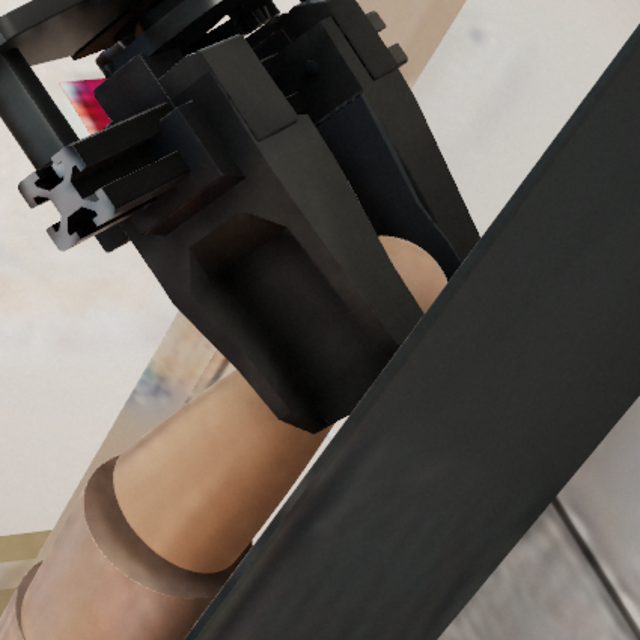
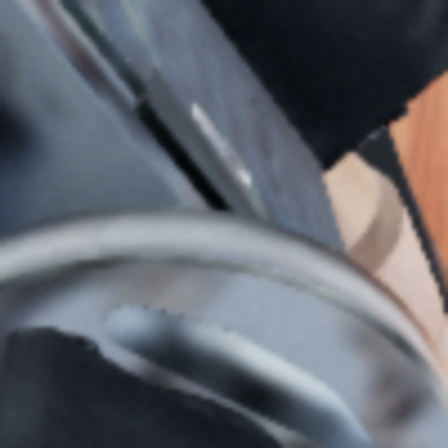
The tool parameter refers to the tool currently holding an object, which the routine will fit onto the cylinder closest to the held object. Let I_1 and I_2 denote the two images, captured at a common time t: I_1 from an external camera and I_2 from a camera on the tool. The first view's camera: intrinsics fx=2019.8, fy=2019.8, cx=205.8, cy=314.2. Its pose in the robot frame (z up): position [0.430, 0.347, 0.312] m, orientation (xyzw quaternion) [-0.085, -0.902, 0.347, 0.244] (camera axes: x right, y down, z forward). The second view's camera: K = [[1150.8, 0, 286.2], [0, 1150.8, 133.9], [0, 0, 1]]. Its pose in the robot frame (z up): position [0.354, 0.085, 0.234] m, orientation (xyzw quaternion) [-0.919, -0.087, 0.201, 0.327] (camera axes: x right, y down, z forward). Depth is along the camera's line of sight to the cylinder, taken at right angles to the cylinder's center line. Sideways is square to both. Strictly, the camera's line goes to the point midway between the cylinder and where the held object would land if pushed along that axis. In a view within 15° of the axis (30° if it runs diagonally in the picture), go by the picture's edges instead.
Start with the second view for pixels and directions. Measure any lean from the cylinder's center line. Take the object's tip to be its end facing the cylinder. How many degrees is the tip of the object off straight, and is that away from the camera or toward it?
10°, toward the camera
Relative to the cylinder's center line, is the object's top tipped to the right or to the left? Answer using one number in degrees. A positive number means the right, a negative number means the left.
-9
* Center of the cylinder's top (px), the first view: (169, 522)
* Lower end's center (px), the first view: (177, 508)
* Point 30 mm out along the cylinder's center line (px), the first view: (244, 400)
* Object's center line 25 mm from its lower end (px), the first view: (272, 413)
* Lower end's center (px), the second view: (314, 217)
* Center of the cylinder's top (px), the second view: (321, 228)
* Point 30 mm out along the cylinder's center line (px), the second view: (263, 112)
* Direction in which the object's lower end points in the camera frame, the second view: [0.49, 0.66, 0.57]
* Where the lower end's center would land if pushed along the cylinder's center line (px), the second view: (320, 229)
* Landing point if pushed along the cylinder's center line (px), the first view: (168, 521)
